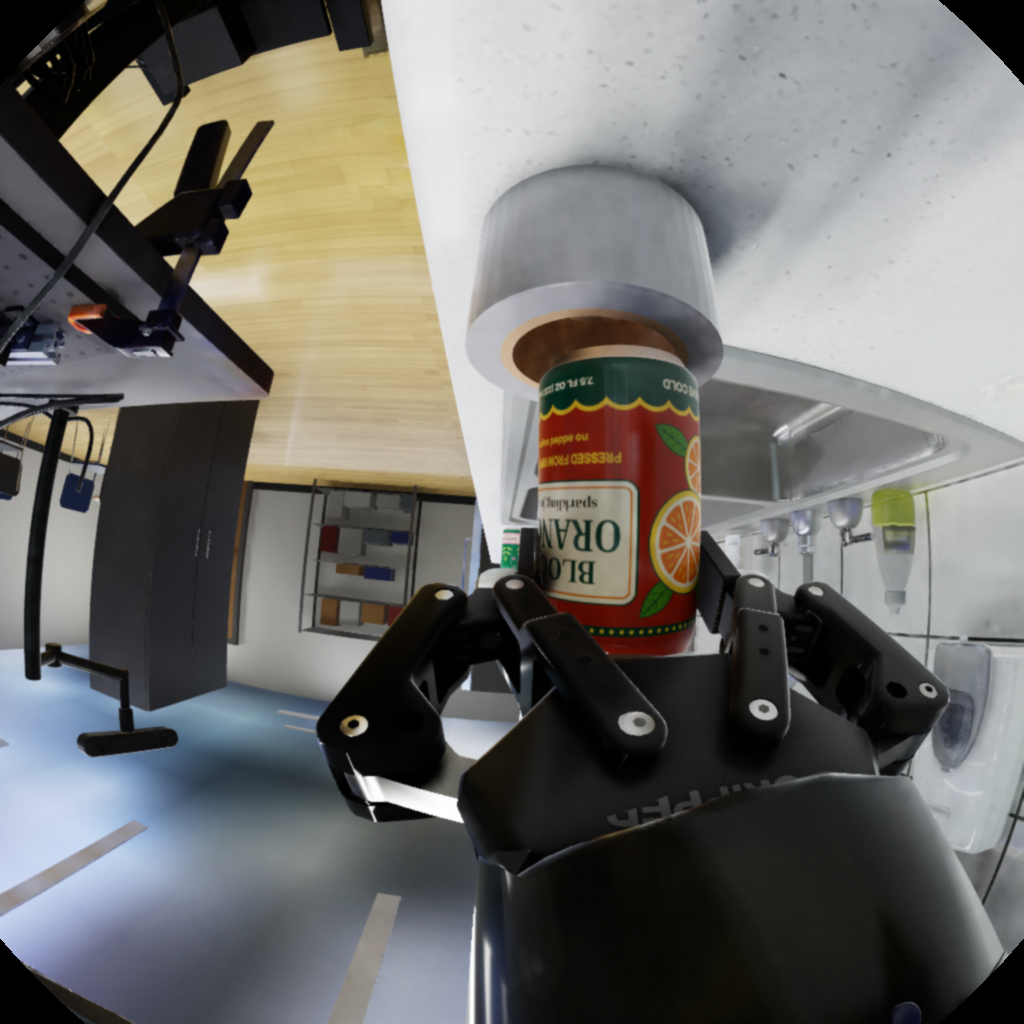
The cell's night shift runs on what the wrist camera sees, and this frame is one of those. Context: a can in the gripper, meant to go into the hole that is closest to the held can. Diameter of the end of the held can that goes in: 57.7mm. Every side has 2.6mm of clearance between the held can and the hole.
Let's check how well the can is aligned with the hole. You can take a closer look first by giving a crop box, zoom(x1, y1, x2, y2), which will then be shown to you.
zoom(370, 260, 940, 830)
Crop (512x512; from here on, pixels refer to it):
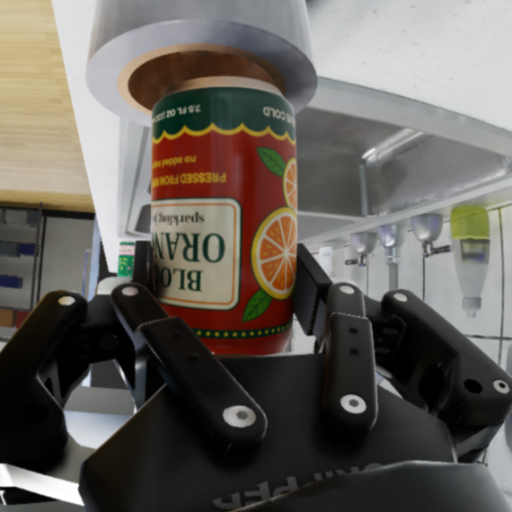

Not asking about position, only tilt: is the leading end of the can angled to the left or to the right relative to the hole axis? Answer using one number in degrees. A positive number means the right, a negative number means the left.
-1

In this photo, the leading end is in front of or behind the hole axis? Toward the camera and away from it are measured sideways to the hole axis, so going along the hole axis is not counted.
in front

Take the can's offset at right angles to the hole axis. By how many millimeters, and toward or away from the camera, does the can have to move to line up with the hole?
6.4 mm away from the camera.

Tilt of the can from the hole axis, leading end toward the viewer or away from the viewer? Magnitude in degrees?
toward, 10 deg

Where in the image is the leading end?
[222, 95]

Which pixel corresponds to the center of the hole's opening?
[201, 91]

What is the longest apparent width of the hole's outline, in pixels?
147 px

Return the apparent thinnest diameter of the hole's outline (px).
70 px

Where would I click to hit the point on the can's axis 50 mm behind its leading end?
[224, 218]

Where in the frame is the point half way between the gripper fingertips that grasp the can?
[218, 258]

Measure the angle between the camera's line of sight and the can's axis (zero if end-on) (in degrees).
72 deg

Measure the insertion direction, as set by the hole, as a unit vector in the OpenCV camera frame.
[0.07, -0.98, 0.16]

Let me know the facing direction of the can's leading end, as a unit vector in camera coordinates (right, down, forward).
[0.02, -1.00, 0.00]

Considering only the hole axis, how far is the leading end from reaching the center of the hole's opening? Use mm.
5.5 mm

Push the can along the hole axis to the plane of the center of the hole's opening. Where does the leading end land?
[222, 84]
